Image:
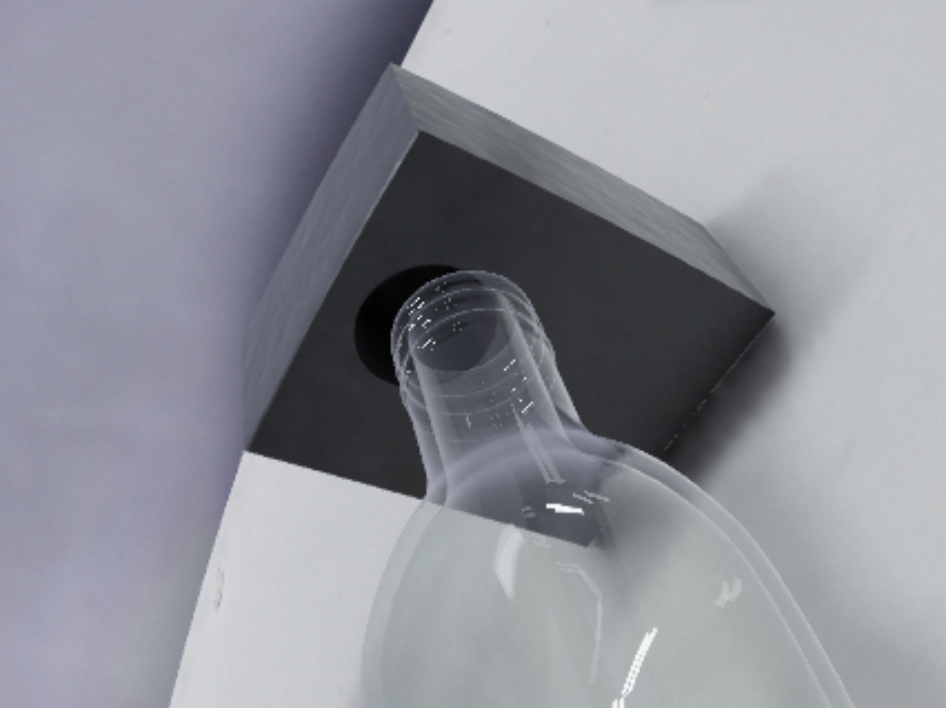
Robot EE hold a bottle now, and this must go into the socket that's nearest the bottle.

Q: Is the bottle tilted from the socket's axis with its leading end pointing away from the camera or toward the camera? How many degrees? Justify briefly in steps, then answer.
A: Leading end at (461, 327)
50 mm back along its center line: (521, 498)
If it were straight, that would be at (517, 481)
The difference has a component of 18.2 px away from the camera
At about 4.35 px/mm, that's 18.2 / 4.35 = 4.2 mm
Its rear end leans asin(4.2 / 50) = 5° that way, so its leading end points toward the camera
Answer: Toward, 5°
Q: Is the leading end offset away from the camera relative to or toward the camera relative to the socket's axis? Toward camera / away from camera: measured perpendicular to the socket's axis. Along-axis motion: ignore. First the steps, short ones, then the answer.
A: Leading end at (461, 327), socket at (426, 328)
Gap along the axis ≈ 10.3 mm
Pushed straight in, it lands at (452, 303)
Its miss has a component of 15.2 px toward the camera
Scale that way ≈ 3.91 px/mm
Offset = 15.2 / 3.91 = 3.9 mm
Answer: Toward
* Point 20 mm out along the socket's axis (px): (441, 379)
